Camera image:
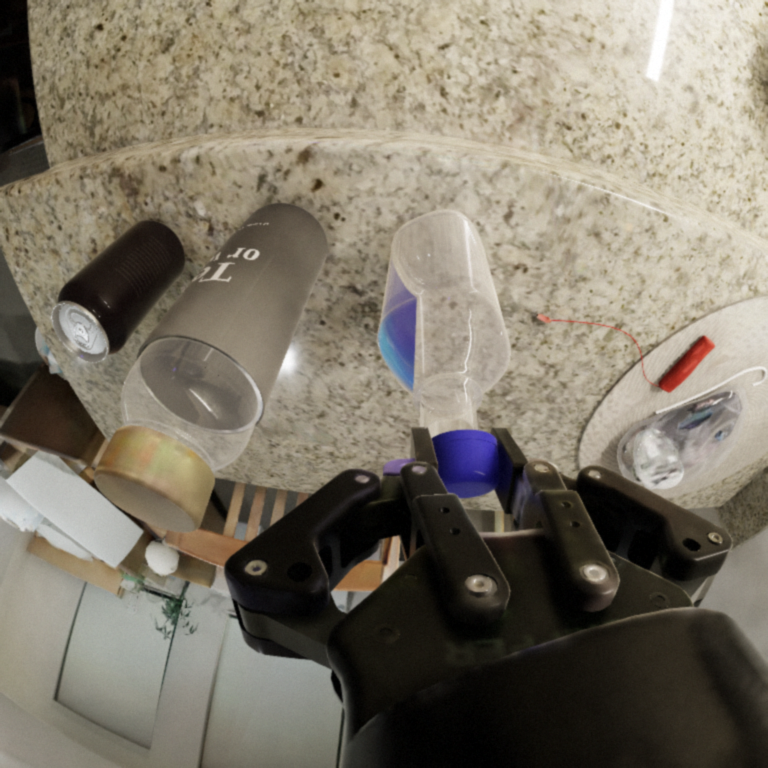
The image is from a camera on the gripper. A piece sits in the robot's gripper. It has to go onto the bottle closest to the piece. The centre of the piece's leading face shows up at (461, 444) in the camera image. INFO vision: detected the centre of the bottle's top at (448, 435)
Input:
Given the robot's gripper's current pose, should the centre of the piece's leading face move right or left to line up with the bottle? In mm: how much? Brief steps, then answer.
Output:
Leading end at (461, 444), bottle at (448, 435)
Gap along the axis ≈ 5.4 mm
Pushed straight on, it lands at (460, 434)
Its miss has a component of 11.9 px right
Scale that way ≈ 2.34 px/mm
Offset = 11.9 / 2.34 = 5.1 mm
Final answer: Left, 5.1 mm

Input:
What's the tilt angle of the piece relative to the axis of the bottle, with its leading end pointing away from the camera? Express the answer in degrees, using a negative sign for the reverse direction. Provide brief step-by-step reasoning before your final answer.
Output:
Leading end at (461, 444)
10 mm back along its center line: (462, 467)
If it were straight, that would be at (462, 465)
The difference has a component of 2.7 px away from the camera
At about 1.32 px/mm, that's 2.7 / 1.32 = 2.0 mm
Its rear end leans asin(2.0 / 10) = 12° that way, so its leading end points towards the camera
Final answer: -12

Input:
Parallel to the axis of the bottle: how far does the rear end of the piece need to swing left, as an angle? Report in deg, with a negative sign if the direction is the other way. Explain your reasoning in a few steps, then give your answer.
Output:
Leading end at (461, 444)
10 mm back along its center line: (462, 467)
If it were straight, that would be at (462, 465)
The difference has a component of 0.5 px right
At about 2.47 px/mm, that's 0.5 / 2.47 = 0.2 mm
Its rear end leans asin(0.2 / 10) = 1° that way, so its leading end points left
Final answer: 1
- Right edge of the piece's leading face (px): (496, 442)
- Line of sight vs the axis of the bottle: 53°
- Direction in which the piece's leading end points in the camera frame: [0.03, -0.84, 0.54]
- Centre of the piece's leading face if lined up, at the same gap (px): (449, 445)
